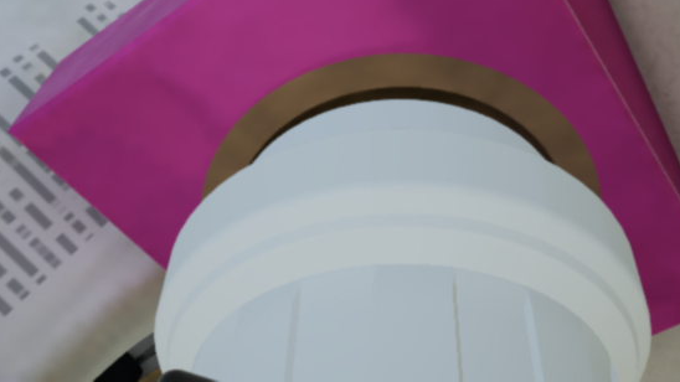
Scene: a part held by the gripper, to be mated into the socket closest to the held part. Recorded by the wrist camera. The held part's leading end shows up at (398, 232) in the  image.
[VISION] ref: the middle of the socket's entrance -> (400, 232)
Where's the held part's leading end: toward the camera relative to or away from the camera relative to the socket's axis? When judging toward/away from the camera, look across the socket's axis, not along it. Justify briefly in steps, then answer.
Leading end at (398, 232), socket at (400, 232)
Gap along the axis ≈ 3.6 mm
Pushed straight in, it lands at (398, 219)
Its miss has a component of 12.8 px toward the camera
Scale that way ≈ 4.28 px/mm
Offset = 12.8 / 4.28 = 3.0 mm
Answer: Toward
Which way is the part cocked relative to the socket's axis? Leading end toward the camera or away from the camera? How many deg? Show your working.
Leading end at (398, 232)
20 mm back along its center line: (400, 324)
If it were straight, that would be at (402, 316)
The difference has a component of 8.7 px away from the camera
At about 4.56 px/mm, that's 8.7 / 4.56 = 1.9 mm
Its tail end leans asin(1.9 / 20) = 5° that way, so its leading end points toward the camera
Answer: Toward, 5°
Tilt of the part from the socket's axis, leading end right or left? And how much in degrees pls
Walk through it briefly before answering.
Leading end at (398, 232)
20 mm back along its center line: (400, 324)
If it were straight, that would be at (402, 316)
The difference has a component of 2.4 px left
At about 6.47 px/mm, that's 2.4 / 6.47 = 0.4 mm
Its tail end leans asin(0.4 / 20) = 1° that way, so its leading end points right
Answer: Right, 1°
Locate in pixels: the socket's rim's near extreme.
(394, 86)
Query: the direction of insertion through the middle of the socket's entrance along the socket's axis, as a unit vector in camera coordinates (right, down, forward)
[0.00, -0.56, 0.83]
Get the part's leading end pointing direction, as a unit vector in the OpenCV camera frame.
[0.02, -0.64, 0.77]
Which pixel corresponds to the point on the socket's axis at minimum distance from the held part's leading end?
(400, 245)
